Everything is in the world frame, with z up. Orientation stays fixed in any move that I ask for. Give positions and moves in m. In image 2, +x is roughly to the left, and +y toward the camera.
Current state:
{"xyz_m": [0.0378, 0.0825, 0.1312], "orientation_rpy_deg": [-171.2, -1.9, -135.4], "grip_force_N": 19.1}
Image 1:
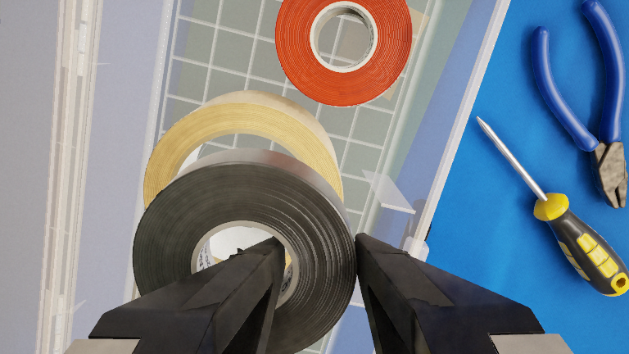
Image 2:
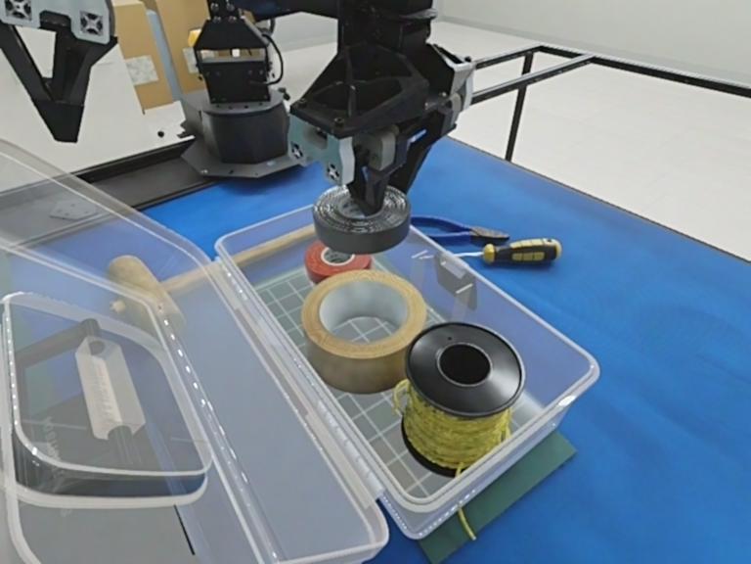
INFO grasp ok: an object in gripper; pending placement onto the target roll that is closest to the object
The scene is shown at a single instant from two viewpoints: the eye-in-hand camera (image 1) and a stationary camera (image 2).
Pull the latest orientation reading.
[-171.2, -1.9, -135.4]
